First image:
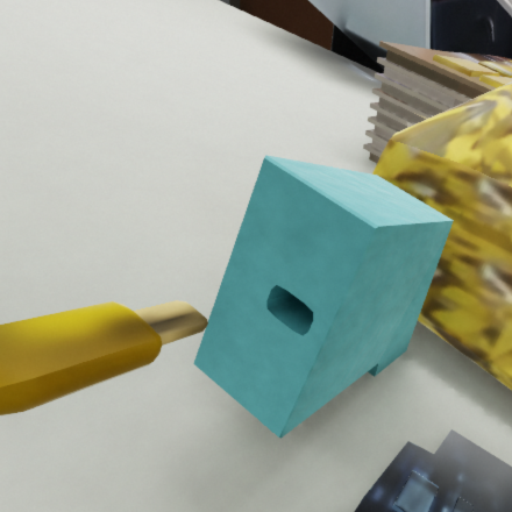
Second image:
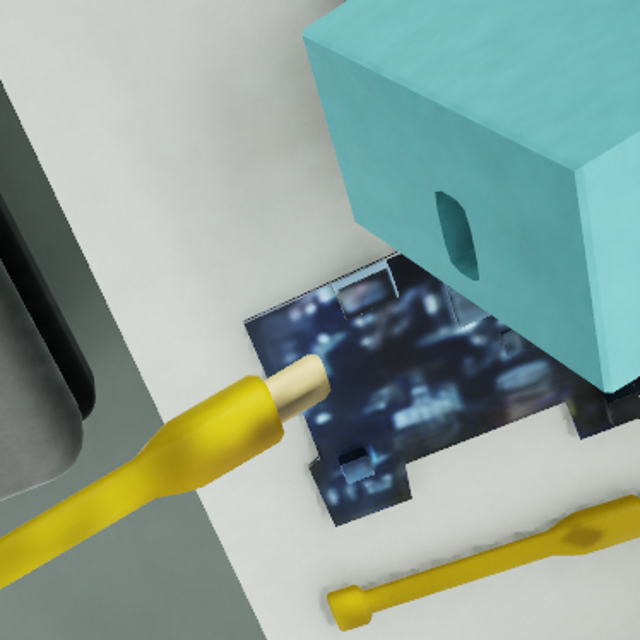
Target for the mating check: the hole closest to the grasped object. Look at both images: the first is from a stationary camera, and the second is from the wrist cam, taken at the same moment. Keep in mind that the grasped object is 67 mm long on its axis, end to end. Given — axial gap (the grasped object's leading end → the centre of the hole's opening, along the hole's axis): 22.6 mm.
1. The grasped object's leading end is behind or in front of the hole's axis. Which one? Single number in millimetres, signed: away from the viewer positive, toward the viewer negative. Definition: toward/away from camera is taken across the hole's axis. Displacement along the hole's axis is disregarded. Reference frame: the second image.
-5

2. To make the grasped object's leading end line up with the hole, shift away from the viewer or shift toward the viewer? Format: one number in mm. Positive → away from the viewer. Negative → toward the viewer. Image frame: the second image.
5

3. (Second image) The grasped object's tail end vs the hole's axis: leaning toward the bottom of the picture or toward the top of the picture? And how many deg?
1° up

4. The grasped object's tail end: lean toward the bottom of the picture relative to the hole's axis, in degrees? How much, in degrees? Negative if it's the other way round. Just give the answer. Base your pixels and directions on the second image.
-1

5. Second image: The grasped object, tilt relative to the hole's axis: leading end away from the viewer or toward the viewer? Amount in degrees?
1° toward
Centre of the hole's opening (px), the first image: (289, 310)
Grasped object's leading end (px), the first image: (195, 314)
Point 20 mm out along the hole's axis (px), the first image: (194, 343)
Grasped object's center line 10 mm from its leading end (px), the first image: (110, 338)
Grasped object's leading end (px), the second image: (323, 373)
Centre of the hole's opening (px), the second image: (457, 236)
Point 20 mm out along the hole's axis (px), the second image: (310, 328)
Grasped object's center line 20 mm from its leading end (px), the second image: (173, 461)
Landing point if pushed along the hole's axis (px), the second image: (494, 266)
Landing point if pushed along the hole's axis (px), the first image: (305, 284)
